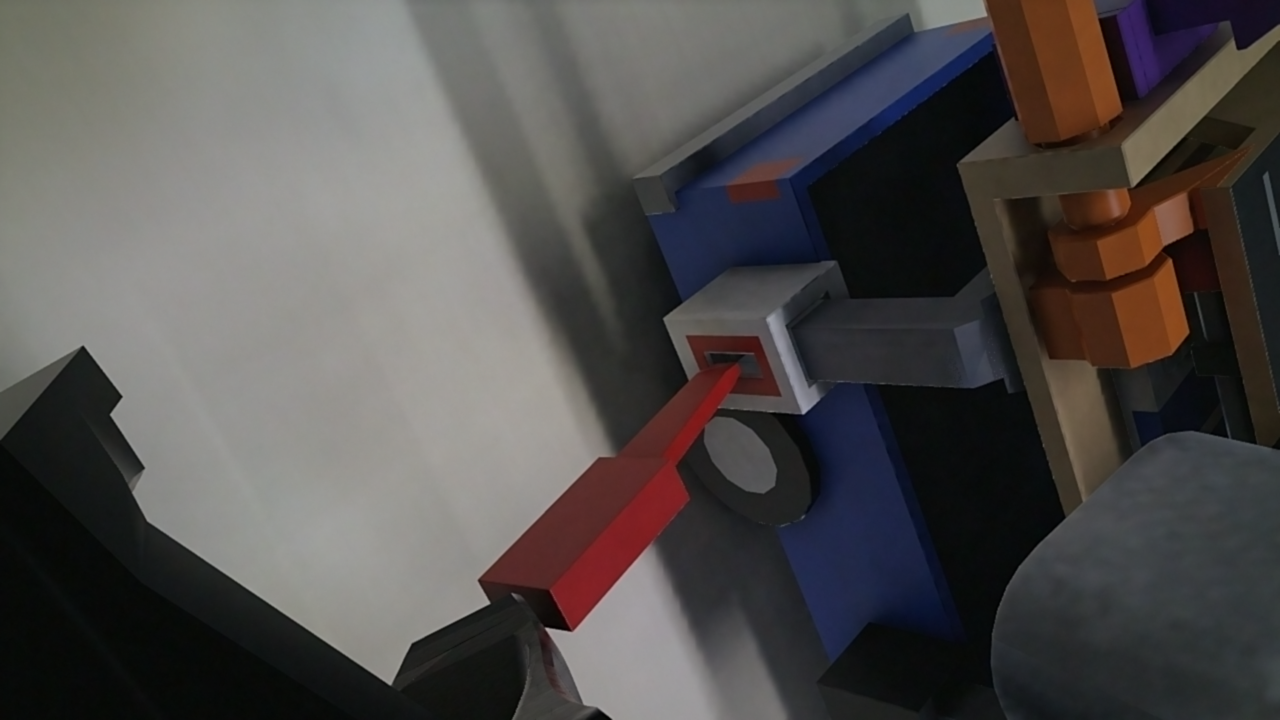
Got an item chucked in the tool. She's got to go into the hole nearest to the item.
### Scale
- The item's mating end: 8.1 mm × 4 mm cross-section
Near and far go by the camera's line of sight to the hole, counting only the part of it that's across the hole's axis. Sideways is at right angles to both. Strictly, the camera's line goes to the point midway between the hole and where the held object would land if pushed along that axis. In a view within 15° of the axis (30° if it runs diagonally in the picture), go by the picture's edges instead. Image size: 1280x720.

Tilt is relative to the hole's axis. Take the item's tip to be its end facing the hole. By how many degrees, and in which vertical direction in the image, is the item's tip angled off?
5.9° up
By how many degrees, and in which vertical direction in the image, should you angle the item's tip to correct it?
5.9° down
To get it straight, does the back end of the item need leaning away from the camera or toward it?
Away from the camera
